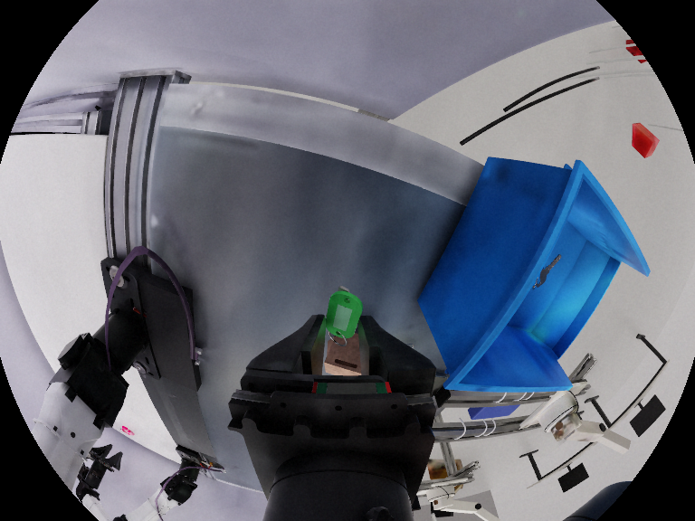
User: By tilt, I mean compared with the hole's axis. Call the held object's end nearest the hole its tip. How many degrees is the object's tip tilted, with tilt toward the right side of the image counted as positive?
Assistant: -7°
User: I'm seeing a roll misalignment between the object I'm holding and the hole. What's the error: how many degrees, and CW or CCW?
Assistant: 20° CW
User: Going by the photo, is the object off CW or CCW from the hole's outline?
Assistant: It's off 20° CW.
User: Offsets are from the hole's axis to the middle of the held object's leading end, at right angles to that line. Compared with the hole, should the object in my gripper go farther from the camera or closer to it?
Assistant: It should go closer to the camera.
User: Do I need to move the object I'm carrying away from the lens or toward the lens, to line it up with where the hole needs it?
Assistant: I need to move it toward the lens.
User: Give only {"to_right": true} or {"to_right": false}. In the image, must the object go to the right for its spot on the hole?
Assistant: {"to_right": true}
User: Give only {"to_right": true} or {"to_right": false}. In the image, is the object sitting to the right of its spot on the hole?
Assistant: {"to_right": false}
